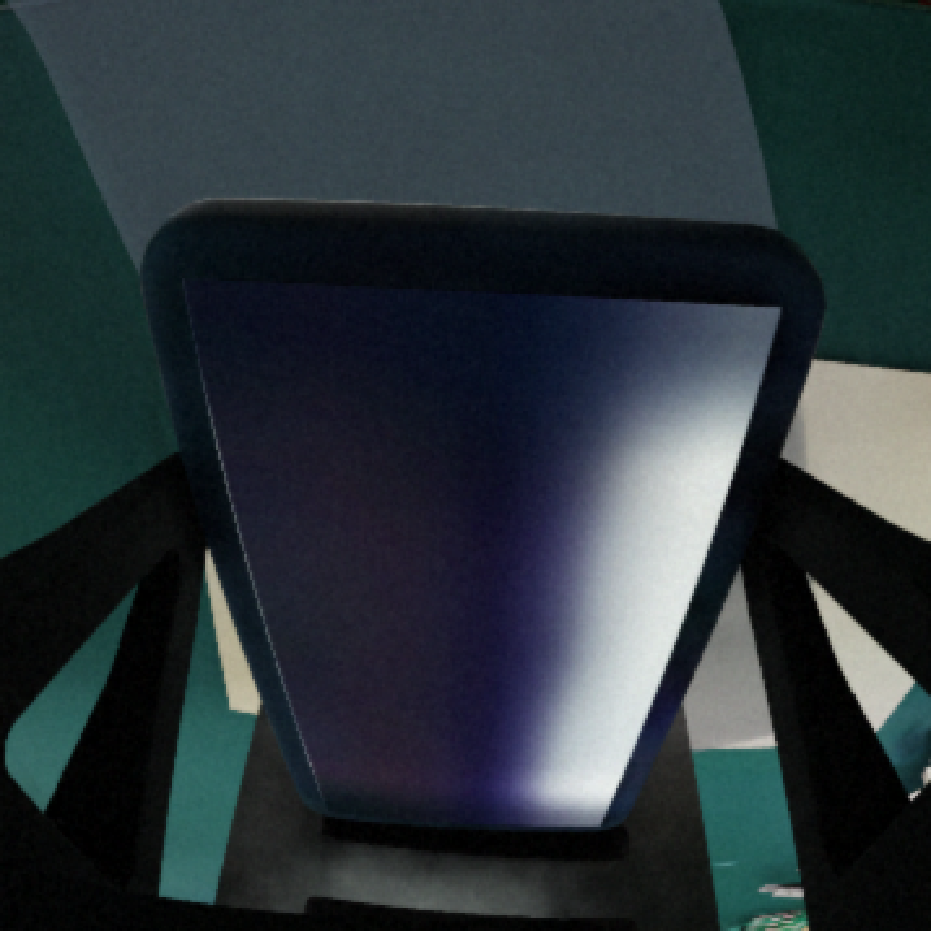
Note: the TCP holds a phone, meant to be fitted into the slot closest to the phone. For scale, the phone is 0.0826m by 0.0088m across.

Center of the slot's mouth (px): (476, 836)
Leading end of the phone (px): (464, 817)
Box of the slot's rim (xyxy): [320, 801, 629, 860]
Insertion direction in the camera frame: [-0.17, 0.86, 0.47]
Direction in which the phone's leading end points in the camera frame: [-0.05, 0.84, 0.55]
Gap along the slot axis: 12.1 mm
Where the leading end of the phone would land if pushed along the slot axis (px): (458, 834)
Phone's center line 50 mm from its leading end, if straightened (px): (496, 722)
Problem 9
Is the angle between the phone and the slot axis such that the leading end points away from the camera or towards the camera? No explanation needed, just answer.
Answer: Away
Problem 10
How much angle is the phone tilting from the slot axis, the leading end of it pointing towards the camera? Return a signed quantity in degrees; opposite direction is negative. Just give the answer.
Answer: -6
